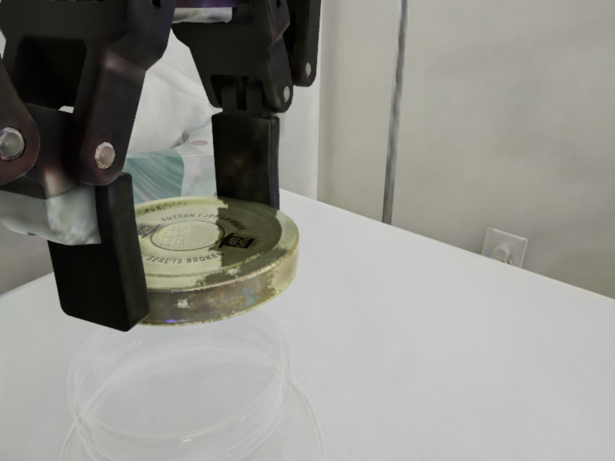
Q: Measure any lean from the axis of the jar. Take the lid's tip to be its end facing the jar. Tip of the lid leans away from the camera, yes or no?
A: No
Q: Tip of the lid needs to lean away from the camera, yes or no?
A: Yes
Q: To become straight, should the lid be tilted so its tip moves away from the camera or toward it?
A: It should be tilted so its tip moves away from the camera.
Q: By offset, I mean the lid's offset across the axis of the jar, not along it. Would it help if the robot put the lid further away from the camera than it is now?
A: No
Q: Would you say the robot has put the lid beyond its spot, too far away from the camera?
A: Yes
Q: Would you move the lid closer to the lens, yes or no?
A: Yes
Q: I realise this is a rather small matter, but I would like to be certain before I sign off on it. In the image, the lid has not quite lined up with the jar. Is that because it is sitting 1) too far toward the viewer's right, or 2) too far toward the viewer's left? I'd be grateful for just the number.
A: 1
